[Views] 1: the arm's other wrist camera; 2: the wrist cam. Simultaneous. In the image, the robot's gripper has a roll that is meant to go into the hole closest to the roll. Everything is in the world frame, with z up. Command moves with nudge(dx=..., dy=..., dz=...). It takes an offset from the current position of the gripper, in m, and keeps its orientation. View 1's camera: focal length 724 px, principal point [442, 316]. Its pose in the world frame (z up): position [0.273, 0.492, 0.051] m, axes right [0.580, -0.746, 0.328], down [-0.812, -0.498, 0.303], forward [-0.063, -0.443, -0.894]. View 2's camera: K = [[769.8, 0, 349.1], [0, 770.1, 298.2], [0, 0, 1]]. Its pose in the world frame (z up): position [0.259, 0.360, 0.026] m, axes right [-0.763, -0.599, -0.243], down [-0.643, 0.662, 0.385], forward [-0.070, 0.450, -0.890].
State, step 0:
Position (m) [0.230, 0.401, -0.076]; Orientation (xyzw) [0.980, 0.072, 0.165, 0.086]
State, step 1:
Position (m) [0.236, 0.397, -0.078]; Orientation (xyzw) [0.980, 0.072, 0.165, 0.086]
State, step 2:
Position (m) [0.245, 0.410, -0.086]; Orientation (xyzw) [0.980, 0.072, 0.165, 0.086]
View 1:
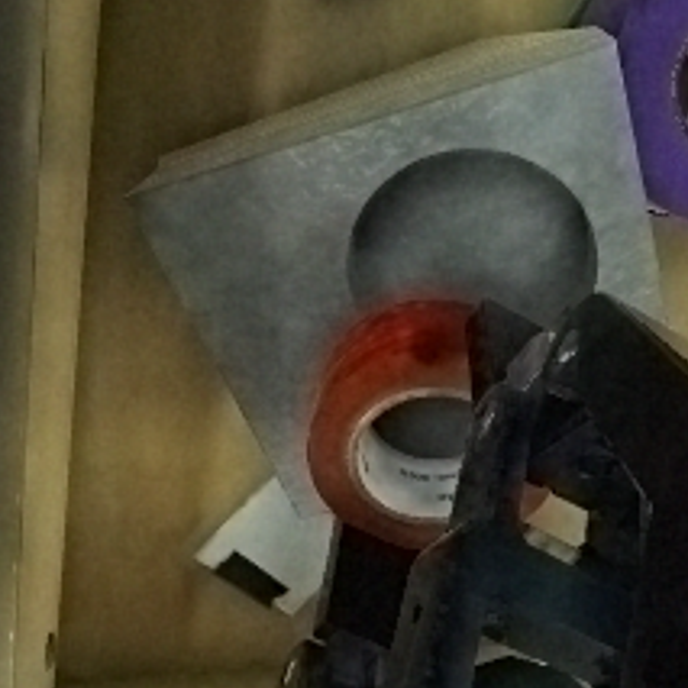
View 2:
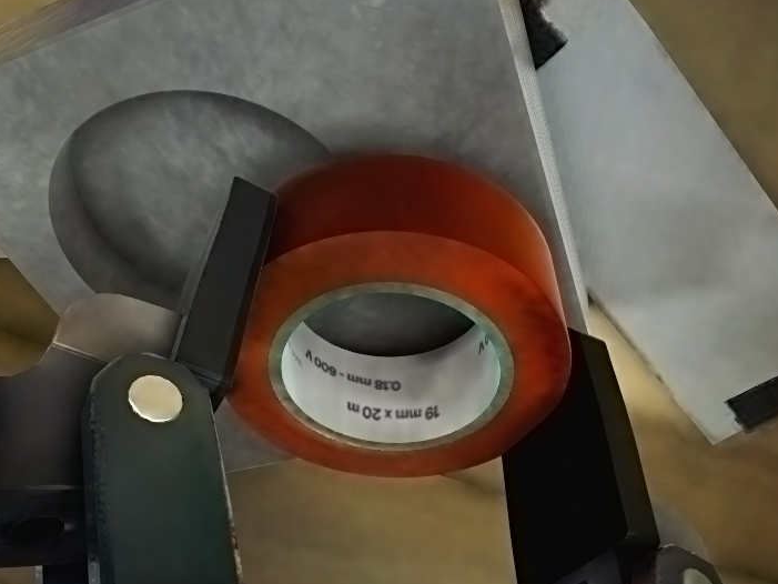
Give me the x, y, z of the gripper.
[0.245, 0.410, -0.086]
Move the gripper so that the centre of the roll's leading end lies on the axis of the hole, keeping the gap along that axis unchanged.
nudge(dx=0.026, dy=0.013, dz=0.007)
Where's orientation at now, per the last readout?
[0.980, 0.072, 0.165, 0.086]
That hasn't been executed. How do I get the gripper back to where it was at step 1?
nudge(dx=-0.009, dy=-0.013, dz=0.008)
